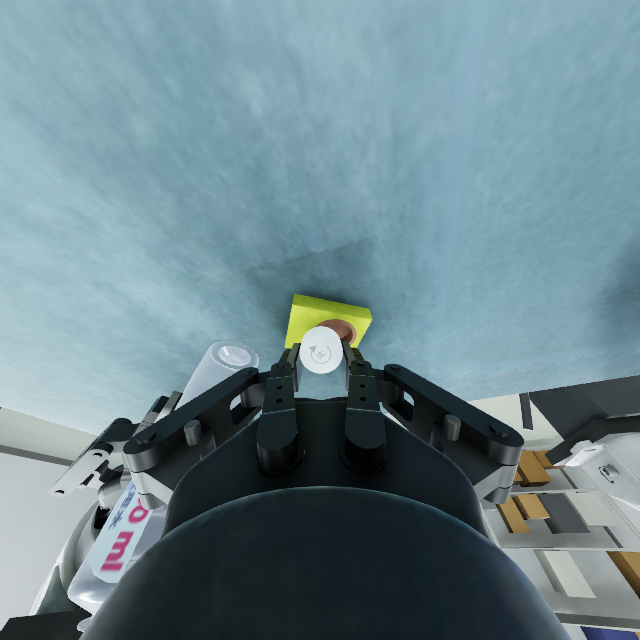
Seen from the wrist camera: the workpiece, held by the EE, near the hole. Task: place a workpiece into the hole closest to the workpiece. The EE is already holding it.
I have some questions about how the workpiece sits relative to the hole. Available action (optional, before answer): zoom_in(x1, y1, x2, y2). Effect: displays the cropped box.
zoom_in(240, 270, 360, 390)
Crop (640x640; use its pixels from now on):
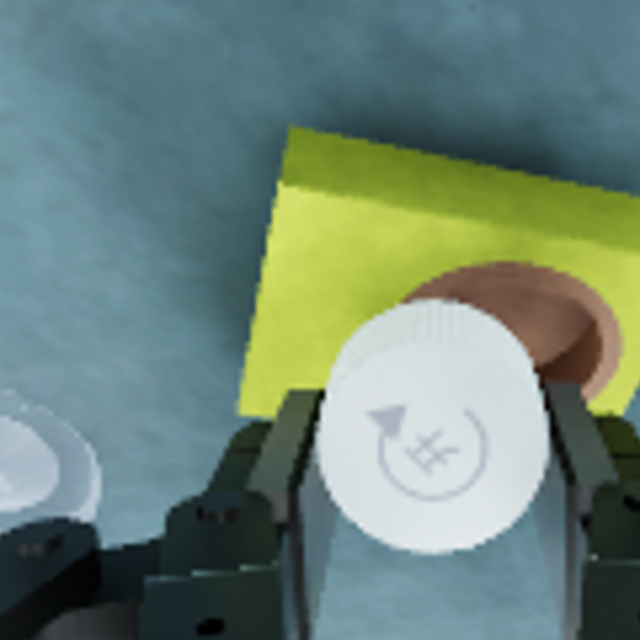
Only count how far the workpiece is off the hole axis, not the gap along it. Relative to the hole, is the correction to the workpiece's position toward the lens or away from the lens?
Away from the lens
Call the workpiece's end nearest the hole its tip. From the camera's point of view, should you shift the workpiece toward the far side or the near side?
The far side
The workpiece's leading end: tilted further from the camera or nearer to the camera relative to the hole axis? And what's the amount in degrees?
Further, 28 degrees
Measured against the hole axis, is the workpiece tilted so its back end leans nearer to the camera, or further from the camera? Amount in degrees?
Nearer, 28 degrees
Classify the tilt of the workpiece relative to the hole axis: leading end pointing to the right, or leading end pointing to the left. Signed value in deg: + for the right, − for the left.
-1
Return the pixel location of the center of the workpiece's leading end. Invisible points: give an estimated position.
(433, 400)
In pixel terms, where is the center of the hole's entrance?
(500, 353)
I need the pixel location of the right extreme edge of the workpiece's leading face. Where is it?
(538, 397)
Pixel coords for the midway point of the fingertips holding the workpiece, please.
(433, 461)
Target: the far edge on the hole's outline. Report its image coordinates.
(500, 420)
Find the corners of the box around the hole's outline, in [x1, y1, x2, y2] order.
[399, 277, 602, 420]
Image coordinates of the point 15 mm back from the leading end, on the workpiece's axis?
(432, 439)
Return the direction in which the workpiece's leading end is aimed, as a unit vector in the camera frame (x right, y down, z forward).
[0.01, -0.22, 0.97]
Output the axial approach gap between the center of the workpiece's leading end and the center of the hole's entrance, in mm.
11.6 mm
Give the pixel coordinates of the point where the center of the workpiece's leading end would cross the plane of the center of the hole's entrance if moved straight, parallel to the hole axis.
(433, 346)
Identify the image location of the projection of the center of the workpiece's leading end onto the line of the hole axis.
(504, 408)
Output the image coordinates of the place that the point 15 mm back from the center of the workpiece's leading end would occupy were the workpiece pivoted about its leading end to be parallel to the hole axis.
(432, 481)
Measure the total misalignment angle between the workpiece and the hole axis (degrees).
28 degrees
